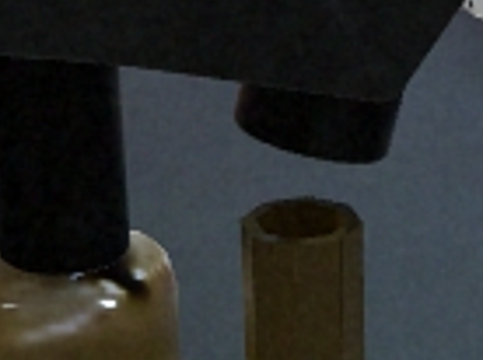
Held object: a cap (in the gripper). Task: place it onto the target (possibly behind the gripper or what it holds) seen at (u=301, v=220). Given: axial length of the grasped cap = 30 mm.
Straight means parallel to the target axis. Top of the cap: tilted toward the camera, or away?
Away
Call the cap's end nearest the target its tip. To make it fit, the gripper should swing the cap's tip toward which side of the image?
Right
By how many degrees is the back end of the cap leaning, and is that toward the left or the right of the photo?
14.6°, toward the right.
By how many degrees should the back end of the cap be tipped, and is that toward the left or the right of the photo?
14.6°, toward the left.
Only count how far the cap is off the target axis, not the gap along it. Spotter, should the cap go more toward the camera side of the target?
Yes
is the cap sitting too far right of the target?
yes
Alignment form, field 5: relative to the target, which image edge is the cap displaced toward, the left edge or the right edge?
Right edge
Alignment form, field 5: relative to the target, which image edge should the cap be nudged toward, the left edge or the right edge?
Left edge
